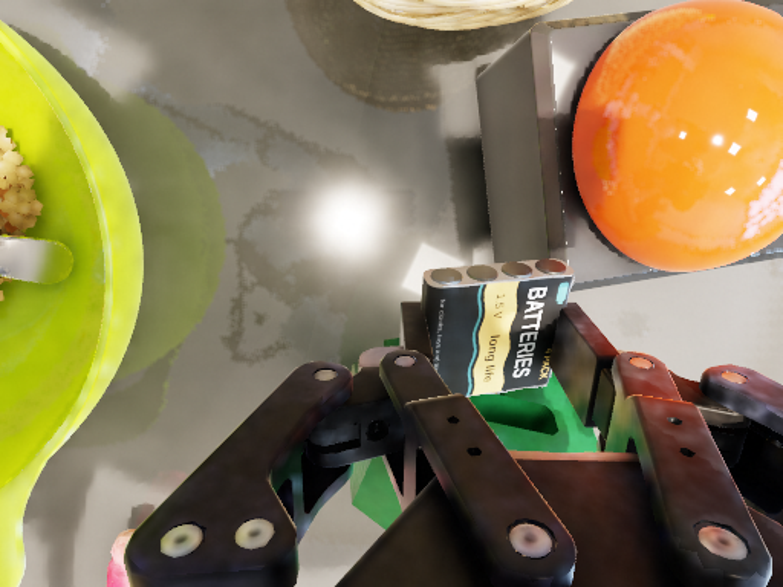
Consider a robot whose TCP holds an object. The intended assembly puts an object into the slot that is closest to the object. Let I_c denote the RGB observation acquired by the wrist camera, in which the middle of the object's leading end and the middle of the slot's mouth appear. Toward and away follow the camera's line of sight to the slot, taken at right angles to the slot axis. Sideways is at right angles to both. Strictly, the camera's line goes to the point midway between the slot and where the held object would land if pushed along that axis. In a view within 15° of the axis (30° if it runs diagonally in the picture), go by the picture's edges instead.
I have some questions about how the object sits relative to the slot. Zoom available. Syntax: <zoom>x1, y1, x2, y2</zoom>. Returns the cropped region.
<zoom>320, 250, 590, 520</zoom>
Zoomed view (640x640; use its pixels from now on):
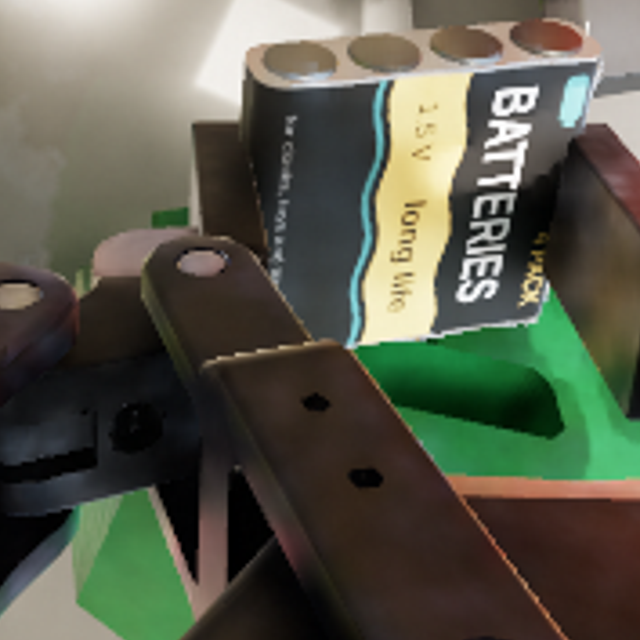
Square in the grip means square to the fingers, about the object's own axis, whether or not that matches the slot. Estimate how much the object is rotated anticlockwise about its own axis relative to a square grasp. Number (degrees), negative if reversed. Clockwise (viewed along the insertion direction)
13
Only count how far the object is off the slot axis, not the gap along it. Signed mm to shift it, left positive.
-6.4 mm
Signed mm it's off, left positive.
6.4 mm
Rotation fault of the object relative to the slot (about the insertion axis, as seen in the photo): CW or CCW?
CCW
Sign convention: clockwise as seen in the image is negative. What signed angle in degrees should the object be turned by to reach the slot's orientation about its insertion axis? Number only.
-13
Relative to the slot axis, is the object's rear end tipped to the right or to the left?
Left
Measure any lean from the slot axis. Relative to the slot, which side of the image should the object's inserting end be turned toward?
Left
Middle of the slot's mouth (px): [408, 372]
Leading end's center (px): [385, 319]
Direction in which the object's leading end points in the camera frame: [-0.03, 0.86, 0.51]
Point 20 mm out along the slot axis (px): [467, 275]
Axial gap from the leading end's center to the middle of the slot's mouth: 7.3 mm
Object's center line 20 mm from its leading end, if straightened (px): [444, 215]
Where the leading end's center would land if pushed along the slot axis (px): [366, 353]
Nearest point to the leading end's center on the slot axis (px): [429, 338]
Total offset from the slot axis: 6.5 mm
